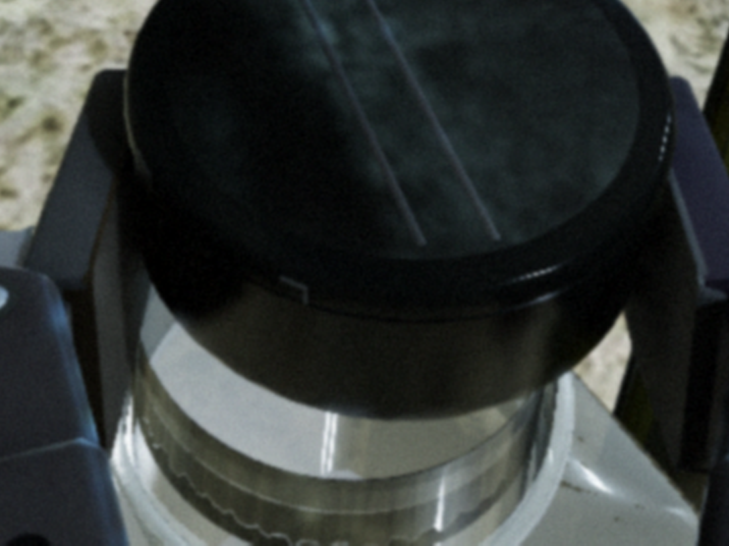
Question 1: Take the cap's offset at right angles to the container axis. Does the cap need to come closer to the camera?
Yes.
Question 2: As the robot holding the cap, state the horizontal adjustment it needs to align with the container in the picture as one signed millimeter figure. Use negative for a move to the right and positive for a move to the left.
+3.7 mm
